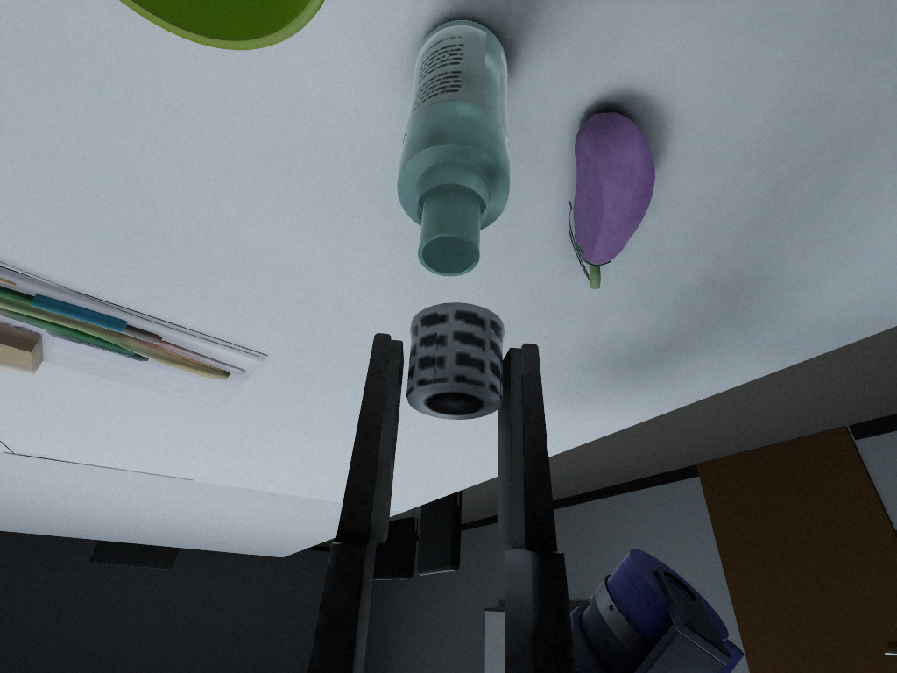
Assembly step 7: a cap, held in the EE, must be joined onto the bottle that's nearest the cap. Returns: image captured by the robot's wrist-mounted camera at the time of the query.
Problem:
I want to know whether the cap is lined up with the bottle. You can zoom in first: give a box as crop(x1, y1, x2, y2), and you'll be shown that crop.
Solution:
crop(310, 140, 570, 400)
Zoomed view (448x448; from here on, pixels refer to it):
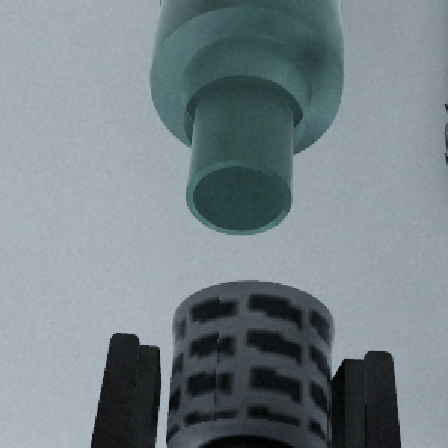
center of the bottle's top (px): [238, 200]
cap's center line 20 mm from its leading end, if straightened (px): [248, 435]

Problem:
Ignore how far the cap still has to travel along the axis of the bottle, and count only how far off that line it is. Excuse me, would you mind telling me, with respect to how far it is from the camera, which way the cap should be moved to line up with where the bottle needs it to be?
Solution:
Nearer the camera

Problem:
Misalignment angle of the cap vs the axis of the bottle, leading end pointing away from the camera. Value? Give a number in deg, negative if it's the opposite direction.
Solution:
-1.1

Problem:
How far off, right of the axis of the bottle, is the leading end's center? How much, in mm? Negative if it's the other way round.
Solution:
4

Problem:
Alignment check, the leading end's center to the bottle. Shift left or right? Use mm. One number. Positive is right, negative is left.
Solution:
-4
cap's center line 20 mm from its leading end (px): [248, 436]
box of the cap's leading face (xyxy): [172, 280, 334, 367]
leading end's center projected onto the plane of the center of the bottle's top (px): [258, 207]
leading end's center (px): [253, 327]
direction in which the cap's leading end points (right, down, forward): [0.05, -0.85, 0.52]
